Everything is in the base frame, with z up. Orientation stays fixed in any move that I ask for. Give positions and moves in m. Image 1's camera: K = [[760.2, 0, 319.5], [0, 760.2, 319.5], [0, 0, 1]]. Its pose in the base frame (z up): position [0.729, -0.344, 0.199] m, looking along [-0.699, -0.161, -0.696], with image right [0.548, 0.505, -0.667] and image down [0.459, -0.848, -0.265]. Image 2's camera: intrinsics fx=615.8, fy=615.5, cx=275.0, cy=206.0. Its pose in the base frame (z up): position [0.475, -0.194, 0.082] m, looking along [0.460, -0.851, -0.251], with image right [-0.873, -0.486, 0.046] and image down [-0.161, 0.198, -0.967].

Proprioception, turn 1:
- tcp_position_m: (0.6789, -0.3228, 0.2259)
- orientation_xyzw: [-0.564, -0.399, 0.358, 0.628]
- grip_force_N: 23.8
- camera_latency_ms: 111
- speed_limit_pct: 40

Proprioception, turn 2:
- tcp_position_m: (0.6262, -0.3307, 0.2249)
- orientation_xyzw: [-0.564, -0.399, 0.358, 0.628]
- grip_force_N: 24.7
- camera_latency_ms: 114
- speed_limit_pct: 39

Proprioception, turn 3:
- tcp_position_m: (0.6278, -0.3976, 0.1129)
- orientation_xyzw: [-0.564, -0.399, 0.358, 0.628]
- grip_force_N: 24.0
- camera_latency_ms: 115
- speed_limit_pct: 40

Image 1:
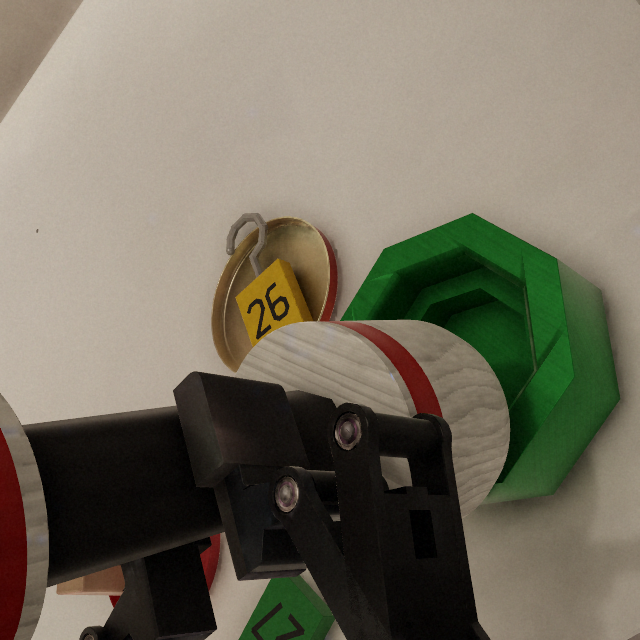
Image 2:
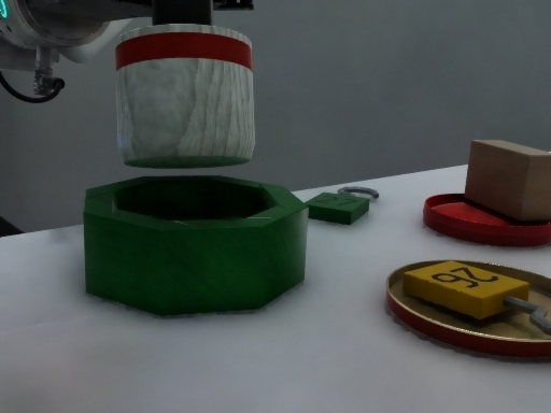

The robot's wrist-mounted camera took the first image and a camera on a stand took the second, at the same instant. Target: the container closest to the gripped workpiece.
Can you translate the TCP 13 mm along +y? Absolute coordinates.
(0.6278, -0.3846, 0.1129)
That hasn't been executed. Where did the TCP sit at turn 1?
(0.6789, -0.3228, 0.2259)
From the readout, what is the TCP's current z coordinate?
0.1129
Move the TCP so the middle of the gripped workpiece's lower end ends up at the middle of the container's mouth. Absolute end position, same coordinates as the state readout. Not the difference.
(0.6132, -0.3825, 0.1042)
